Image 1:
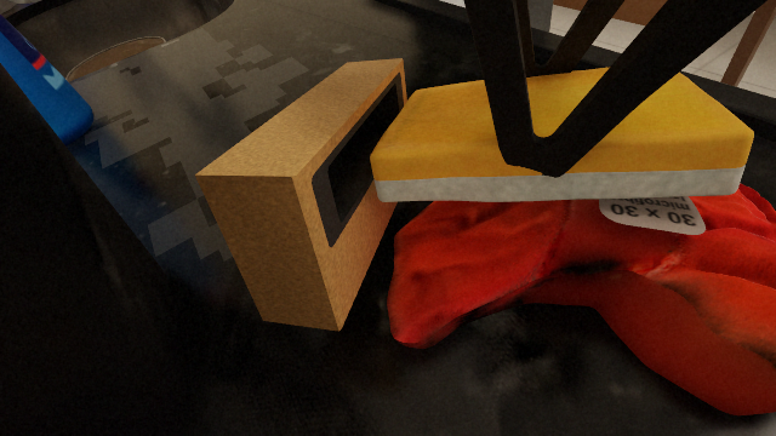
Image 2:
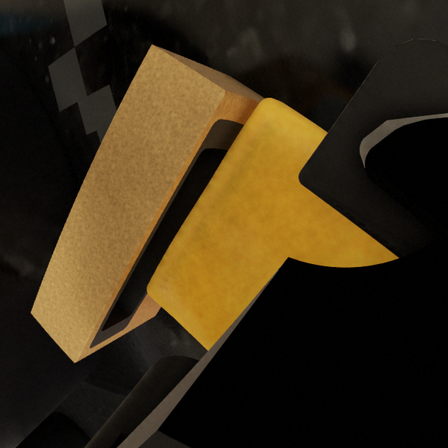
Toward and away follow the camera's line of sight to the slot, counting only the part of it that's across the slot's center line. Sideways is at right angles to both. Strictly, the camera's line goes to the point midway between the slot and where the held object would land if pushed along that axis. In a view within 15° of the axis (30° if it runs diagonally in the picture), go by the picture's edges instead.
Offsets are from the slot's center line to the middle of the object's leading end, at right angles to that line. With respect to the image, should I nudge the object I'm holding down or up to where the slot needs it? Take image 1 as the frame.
down
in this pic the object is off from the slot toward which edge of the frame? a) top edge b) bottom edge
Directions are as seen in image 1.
a
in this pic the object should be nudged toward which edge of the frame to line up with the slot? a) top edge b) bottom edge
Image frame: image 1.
b
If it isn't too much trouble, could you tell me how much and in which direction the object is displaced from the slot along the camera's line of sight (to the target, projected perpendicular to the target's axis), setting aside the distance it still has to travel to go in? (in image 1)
23.2 mm away from the camera
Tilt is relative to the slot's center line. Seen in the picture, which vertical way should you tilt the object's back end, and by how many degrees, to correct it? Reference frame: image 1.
Down, 3.5°
